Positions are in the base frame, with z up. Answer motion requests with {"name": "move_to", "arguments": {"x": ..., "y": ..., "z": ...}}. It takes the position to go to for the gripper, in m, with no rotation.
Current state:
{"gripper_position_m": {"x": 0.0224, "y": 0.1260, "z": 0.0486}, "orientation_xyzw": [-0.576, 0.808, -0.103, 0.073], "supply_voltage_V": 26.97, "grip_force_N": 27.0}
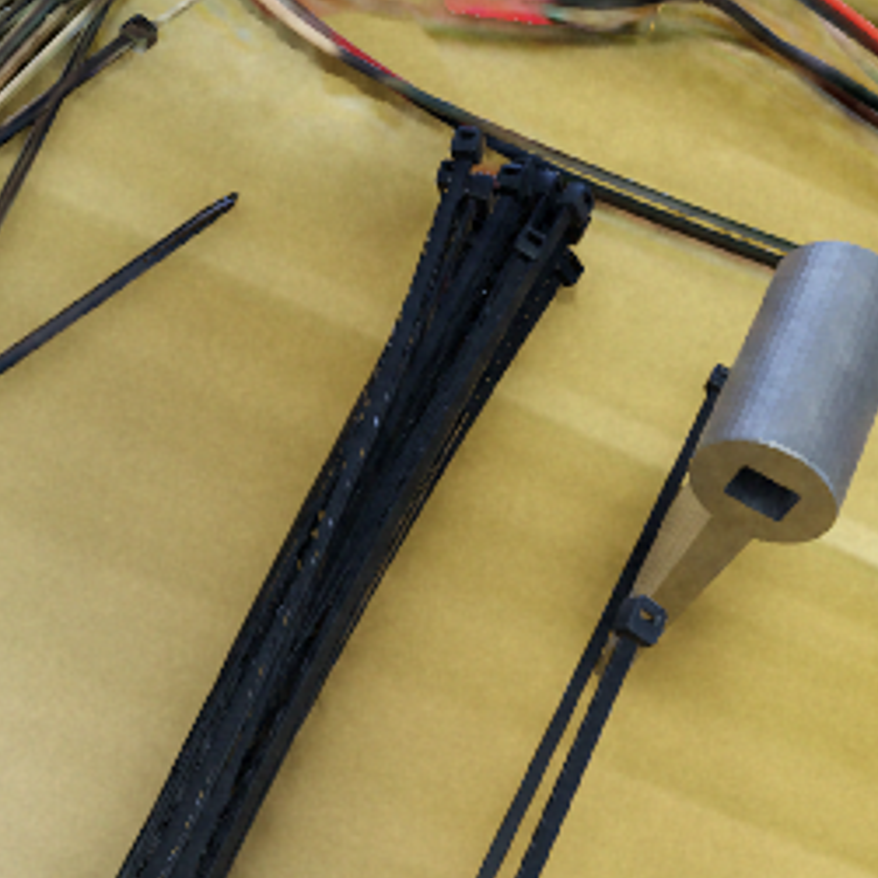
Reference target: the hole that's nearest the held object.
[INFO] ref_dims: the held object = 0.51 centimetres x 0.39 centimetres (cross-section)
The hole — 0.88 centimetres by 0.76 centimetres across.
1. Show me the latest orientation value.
[-0.576, 0.808, -0.103, 0.073]
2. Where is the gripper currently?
{"x": 0.0224, "y": 0.1260, "z": 0.0486}
